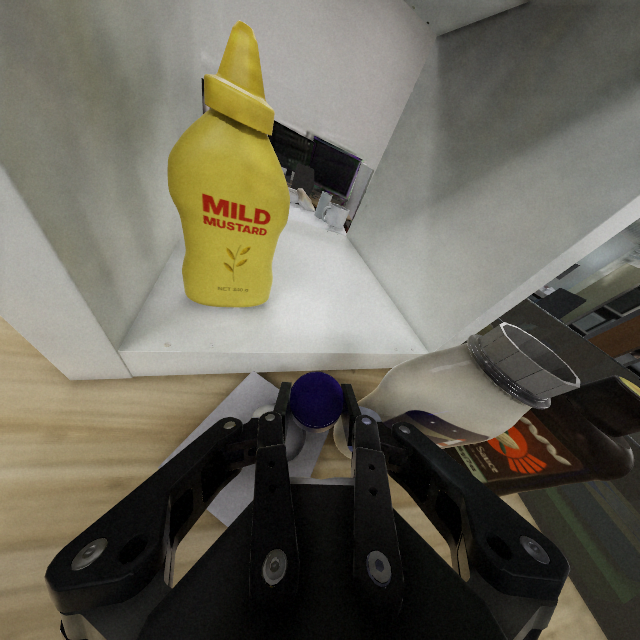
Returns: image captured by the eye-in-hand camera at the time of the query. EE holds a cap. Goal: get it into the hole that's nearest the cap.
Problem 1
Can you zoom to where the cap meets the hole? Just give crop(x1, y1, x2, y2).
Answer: crop(240, 340, 390, 490)
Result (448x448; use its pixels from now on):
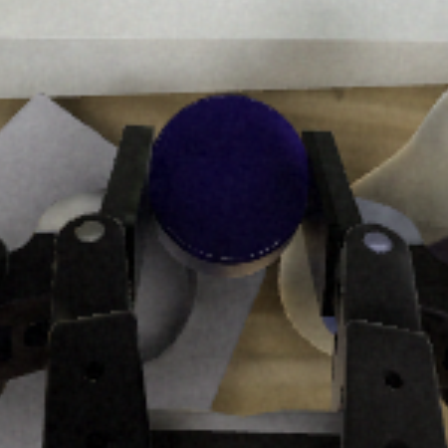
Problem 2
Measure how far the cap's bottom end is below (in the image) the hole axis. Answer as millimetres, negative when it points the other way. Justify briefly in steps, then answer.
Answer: Leading end at (226, 188), hole at (127, 277)
Gap along the axis ≈ 39.2 mm
Pushed straight in, it lands at (183, 239)
Its miss has a component of 44.2 px toward the top of the picture
Scale that way ≈ 3.78 px/mm
Offset = 44.2 / 3.78 = 11.7 mm
Answer: -11.7
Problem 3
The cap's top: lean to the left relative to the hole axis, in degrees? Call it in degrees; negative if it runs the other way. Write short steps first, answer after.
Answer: Leading end at (226, 188)
10 mm back along its center line: (228, 175)
If it were straight, that would be at (240, 172)
The difference has a component of 10.8 px to the left
At about 3.88 px/mm, that's 10.8 / 3.88 = 2.8 mm
Its top leans asin(2.8 / 10) = 16° that way, so its leading end points to the right
Answer: +16
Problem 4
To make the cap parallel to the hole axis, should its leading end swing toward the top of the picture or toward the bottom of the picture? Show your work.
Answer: Leading end at (226, 188)
10 mm back along its center line: (228, 175)
If it were straight, that would be at (240, 172)
The difference has a component of 4.1 px toward the bottom of the picture
At about 4.05 px/mm, that's 4.1 / 4.05 = 1.0 mm
Its top leans asin(1.0 / 10) = 6° that way, so its leading end points toward the top of the picture
Answer: down
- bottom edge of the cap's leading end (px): (224, 278)
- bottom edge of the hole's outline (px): (115, 367)
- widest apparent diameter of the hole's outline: 167 px
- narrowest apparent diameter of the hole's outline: 145 px
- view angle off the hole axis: 18 degrees
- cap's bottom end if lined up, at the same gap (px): (163, 228)
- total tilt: 17 degrees
